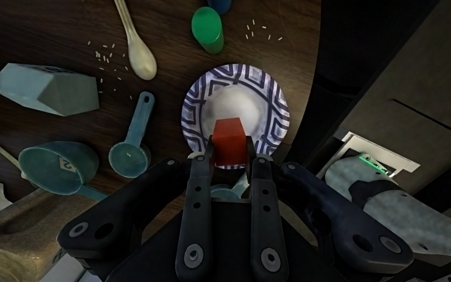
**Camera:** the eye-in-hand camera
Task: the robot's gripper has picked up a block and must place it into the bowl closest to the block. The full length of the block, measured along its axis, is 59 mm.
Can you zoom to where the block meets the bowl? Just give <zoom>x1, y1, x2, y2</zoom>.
<zoom>140, 0, 320, 180</zoom>
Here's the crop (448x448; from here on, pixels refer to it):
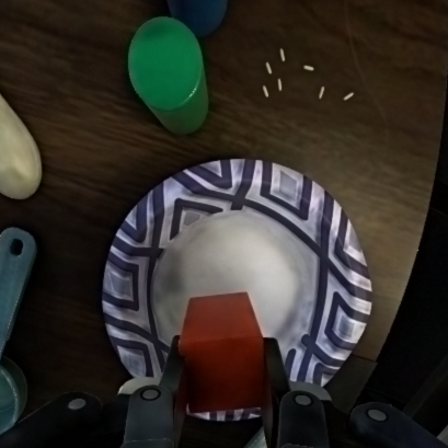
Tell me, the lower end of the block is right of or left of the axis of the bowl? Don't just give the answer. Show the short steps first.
Leading end at (221, 321), bowl at (233, 310)
Gap along the axis ≈ 19.9 mm
Pushed straight in, it lands at (221, 310)
Its miss has a component of 12.5 px left
Scale that way ≈ 1.76 px/mm
Offset = 12.5 / 1.76 = 7.1 mm
So: left
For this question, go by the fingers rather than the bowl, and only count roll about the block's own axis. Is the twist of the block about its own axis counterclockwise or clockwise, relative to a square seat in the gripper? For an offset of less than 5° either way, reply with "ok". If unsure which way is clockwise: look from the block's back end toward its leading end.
counterclockwise
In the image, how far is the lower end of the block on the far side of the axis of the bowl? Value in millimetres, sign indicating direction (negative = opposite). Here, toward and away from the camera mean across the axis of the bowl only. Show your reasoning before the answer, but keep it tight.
Leading end at (221, 321), bowl at (233, 310)
Gap along the axis ≈ 19.9 mm
Pushed straight in, it lands at (221, 310)
Its miss has a component of 0.7 px towards the camera
Scale that way ≈ 1.69 px/mm
Offset = 0.7 / 1.69 = 0.4 mm
So: -0.4
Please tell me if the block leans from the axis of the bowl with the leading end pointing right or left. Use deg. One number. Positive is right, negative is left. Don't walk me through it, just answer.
-1
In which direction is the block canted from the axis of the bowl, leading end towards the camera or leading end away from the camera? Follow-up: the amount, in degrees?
0°
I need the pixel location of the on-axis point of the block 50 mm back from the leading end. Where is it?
(223, 365)
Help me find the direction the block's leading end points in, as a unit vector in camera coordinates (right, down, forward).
[0.00, -0.41, 0.91]
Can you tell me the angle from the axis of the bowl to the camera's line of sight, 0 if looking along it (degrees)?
18°
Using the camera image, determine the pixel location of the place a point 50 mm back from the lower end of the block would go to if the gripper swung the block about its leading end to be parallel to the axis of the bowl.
(220, 365)
